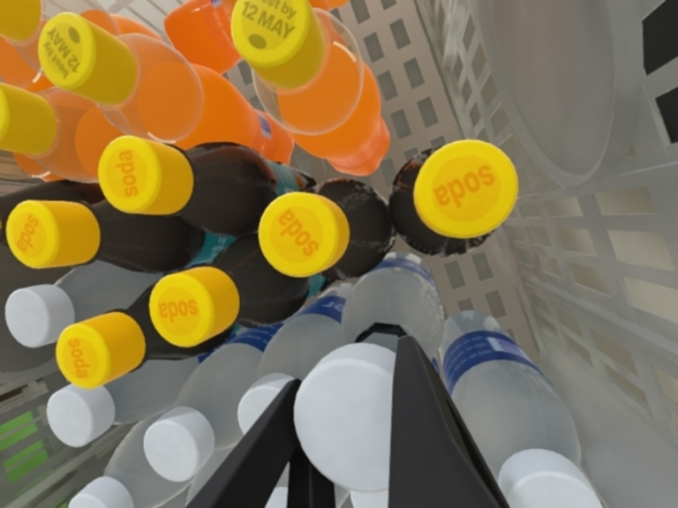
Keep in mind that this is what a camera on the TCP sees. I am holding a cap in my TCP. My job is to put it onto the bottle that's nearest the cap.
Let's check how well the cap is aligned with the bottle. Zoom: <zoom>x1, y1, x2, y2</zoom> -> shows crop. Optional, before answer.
<zoom>240, 240, 500, 500</zoom>
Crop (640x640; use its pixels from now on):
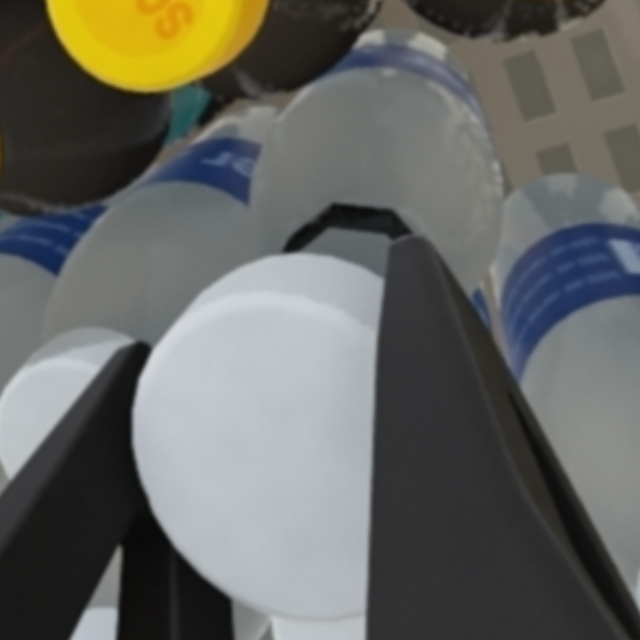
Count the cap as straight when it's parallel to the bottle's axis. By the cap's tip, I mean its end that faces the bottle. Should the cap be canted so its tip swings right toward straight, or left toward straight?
Left
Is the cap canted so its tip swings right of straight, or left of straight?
Right
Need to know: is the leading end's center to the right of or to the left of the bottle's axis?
left
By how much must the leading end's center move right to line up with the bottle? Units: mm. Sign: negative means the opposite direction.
1.8
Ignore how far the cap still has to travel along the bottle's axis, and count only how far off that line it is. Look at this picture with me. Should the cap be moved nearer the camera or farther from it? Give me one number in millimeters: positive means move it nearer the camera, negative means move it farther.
-7.0 mm
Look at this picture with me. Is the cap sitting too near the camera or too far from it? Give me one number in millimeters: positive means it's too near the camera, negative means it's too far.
+7.0 mm
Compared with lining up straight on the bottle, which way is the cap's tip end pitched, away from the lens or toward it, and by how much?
Away from the lens, 2°
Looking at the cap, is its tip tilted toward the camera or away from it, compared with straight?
away
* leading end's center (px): (313, 398)
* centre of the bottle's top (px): (353, 296)
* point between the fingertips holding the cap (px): (291, 328)
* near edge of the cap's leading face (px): (346, 259)
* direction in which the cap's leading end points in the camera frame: [0.32, -0.04, 0.95]
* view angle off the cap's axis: 30 degrees
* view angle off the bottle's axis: 25 degrees
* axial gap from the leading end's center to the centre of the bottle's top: 40.6 mm
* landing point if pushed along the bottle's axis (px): (351, 250)
